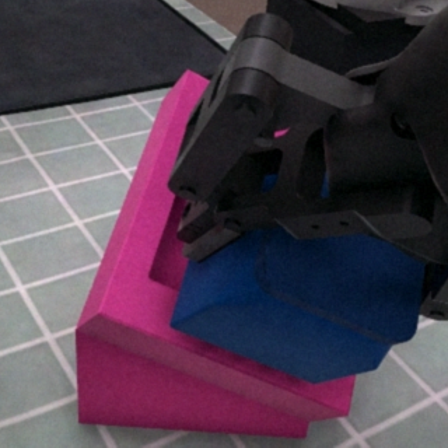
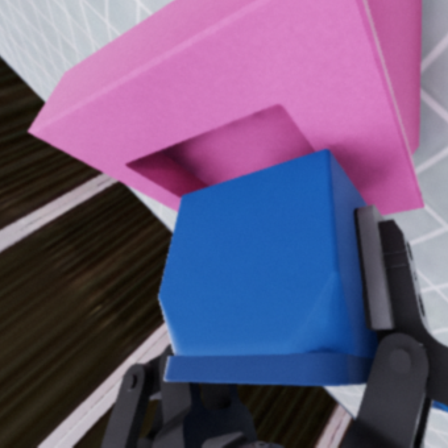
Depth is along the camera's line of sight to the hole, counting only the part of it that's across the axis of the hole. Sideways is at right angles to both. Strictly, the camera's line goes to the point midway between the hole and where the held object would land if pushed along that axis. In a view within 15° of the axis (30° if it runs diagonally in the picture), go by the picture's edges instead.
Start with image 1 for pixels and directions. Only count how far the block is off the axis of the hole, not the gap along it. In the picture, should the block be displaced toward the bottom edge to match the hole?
No
